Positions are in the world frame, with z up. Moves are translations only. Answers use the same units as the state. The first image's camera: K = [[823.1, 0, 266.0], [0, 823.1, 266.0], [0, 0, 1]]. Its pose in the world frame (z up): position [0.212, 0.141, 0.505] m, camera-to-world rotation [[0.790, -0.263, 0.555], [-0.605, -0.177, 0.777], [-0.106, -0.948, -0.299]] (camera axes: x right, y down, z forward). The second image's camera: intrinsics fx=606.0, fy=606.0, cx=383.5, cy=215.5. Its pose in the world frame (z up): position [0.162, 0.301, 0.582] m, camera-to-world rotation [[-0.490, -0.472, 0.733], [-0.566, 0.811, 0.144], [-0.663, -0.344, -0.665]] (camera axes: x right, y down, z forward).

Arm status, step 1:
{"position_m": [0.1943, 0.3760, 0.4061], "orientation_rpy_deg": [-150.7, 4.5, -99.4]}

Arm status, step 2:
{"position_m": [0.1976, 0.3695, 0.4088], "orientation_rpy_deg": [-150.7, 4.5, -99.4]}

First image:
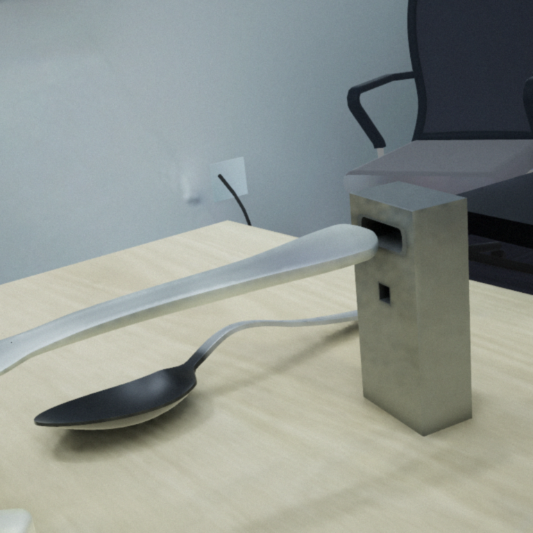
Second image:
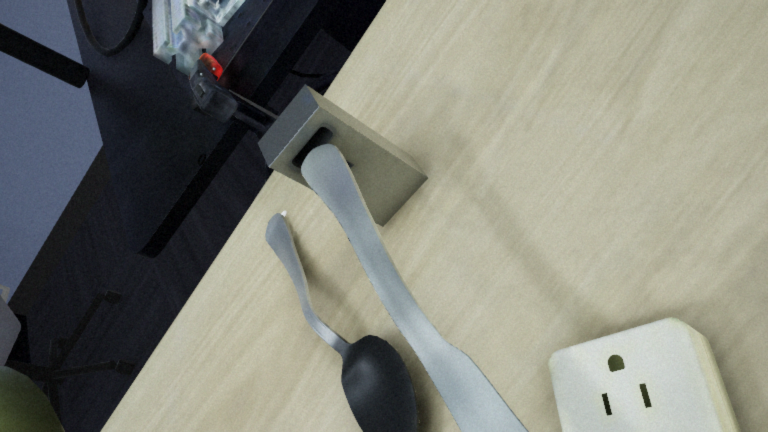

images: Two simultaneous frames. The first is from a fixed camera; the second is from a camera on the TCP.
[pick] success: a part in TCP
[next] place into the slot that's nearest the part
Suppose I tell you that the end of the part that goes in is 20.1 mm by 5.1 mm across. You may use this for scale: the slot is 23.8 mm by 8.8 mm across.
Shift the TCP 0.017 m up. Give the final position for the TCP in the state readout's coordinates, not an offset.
[0.1976, 0.3695, 0.4258]
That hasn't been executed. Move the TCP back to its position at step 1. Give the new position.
[0.1943, 0.3760, 0.4061]
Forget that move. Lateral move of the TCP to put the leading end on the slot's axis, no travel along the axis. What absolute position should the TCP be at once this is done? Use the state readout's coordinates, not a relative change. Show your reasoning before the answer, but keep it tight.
Now at [0.1976, 0.3695, 0.4088]
Move by [0.0001, 0.0003, -0.0005]
x: 0.1976 + 0.0001 = 0.1977
y: 0.3695 + 0.0003 = 0.3698
z: 0.4088 - 0.0005 = 0.4083
Answer: [0.1977, 0.3698, 0.4083]
